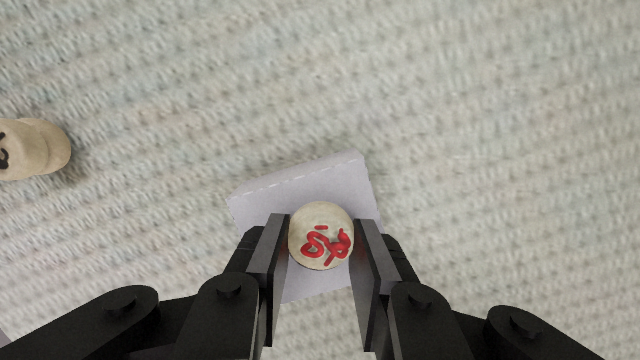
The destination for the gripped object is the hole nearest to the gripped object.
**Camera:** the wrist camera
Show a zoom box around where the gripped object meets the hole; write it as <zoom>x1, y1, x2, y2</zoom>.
<zoom>240, 140, 400, 300</zoom>
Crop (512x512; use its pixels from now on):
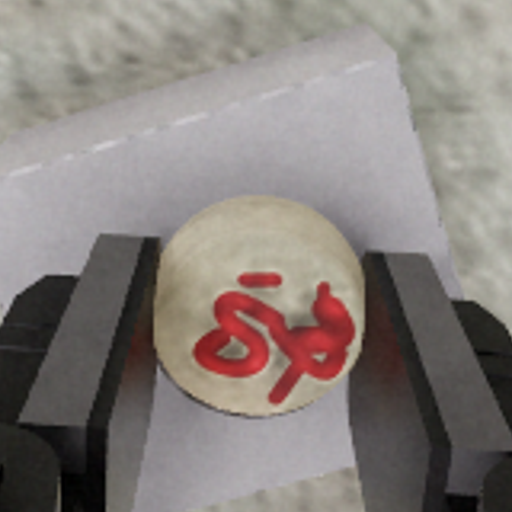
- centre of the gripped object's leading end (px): (258,280)
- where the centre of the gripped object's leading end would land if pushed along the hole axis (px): (258,274)
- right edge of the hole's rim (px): (364,319)
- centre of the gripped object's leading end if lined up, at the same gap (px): (254,326)
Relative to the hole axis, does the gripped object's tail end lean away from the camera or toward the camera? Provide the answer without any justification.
away
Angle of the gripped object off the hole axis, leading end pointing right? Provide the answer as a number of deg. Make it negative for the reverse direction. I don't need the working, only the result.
0
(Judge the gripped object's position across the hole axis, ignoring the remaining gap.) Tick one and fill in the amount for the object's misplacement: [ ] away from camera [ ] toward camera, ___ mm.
Toward camera, 6 mm
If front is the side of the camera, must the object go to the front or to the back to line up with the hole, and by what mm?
To the back, 6 mm.
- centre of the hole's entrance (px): (254,320)
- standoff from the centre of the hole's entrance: 2 mm
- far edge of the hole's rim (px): (255,418)
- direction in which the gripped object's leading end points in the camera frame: [0.00, -0.35, 0.94]
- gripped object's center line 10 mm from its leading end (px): (258,327)
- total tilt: 6°
